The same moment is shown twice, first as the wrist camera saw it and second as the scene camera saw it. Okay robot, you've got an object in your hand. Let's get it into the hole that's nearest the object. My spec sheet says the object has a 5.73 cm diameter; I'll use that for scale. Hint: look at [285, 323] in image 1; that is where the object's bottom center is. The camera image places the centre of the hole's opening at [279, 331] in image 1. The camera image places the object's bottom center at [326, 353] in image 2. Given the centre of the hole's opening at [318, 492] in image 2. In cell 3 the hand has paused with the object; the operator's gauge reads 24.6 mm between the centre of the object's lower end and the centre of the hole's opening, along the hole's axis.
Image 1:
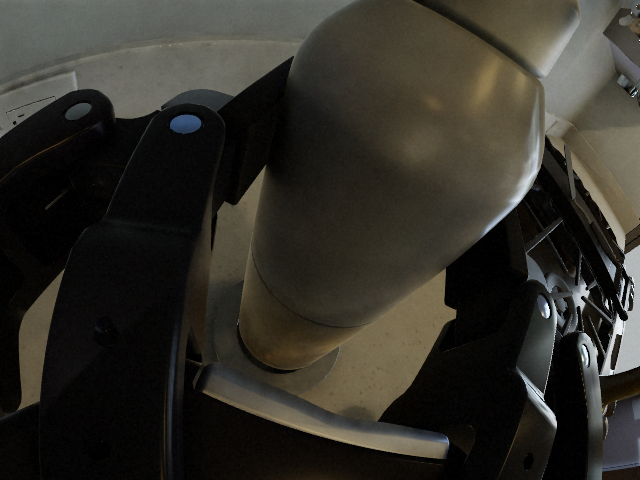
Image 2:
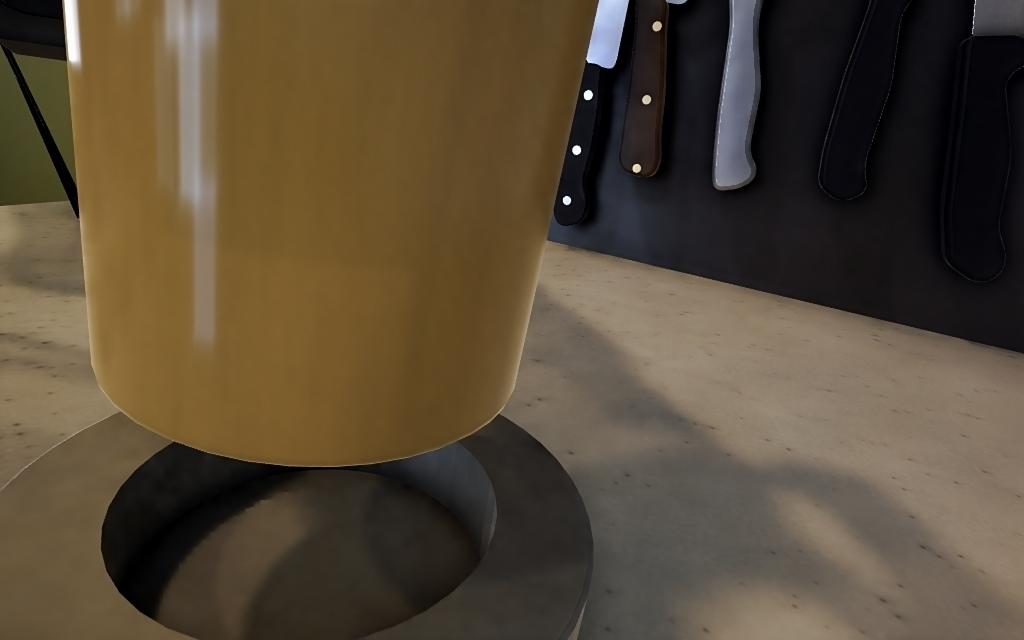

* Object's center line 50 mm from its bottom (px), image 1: [306, 291]
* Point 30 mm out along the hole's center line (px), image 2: [326, 321]
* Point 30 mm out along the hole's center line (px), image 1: [288, 320]
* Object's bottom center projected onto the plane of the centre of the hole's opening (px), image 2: [320, 489]
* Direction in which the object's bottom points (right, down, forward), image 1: [-0.29, 0.55, 0.78]
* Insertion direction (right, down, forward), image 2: [-0.15, 0.93, 0.34]
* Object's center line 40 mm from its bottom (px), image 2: [350, 69]
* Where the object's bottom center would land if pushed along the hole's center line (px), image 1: [278, 332]

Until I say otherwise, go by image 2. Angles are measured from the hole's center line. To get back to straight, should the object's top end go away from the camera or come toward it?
Away

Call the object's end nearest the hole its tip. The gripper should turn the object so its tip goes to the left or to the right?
So the tip goes to the right.

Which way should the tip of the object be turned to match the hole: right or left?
Right

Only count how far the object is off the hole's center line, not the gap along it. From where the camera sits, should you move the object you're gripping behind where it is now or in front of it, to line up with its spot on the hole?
In front

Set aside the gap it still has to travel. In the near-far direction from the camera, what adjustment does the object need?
Move it nearer the camera.
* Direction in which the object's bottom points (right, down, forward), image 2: [-0.19, 0.91, 0.37]
